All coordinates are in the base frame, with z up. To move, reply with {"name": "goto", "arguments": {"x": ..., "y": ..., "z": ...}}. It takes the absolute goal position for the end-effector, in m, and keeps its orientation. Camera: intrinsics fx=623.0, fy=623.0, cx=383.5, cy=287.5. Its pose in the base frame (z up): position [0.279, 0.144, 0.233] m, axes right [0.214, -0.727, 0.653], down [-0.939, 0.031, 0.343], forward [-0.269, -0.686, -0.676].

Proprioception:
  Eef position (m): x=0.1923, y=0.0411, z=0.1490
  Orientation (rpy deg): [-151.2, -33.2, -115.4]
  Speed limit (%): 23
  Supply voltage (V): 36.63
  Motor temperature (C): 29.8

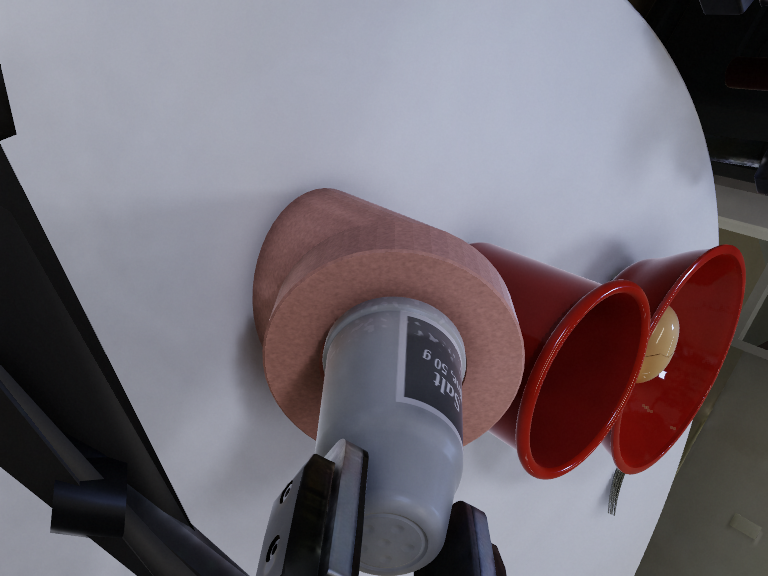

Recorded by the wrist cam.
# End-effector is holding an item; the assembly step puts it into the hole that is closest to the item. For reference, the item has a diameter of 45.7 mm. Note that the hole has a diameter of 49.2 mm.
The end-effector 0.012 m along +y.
{"name": "goto", "arguments": {"x": 0.1923, "y": 0.0531, "z": 0.1490}}
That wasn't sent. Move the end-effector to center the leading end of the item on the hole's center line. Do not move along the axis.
{"name": "goto", "arguments": {"x": 0.1864, "y": 0.0395, "z": 0.1485}}
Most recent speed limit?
23%
